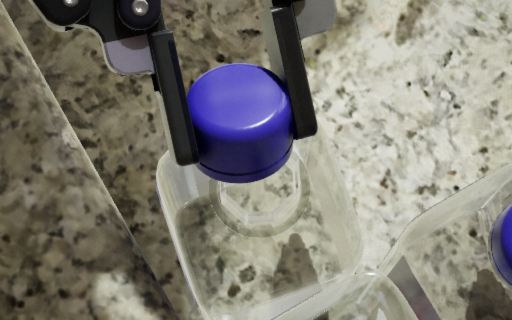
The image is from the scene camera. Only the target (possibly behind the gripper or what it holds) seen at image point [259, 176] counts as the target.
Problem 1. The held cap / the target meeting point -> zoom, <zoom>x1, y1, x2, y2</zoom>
<zoom>160, 90, 380, 310</zoom>
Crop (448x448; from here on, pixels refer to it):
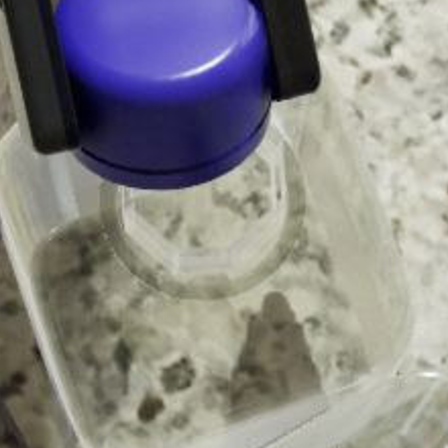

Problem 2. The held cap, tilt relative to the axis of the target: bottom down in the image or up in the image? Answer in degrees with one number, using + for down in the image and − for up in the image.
29

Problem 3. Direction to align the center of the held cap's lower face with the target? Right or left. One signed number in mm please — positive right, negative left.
5.4

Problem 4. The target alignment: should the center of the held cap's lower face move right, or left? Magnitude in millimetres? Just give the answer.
right, 5.4 mm

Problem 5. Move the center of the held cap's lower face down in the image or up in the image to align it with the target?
down

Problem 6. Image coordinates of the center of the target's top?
[202, 175]

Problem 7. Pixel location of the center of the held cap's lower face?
[164, 109]

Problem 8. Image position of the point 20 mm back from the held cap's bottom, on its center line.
[156, 11]

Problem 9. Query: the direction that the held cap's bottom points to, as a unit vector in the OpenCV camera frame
[0.05, 0.66, 0.75]

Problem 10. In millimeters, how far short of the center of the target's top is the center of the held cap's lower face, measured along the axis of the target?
Unclear from nearly end-on: roughly 0 to 23 mm. A side view would settle it.

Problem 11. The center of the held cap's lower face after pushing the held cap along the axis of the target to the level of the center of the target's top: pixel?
[165, 123]
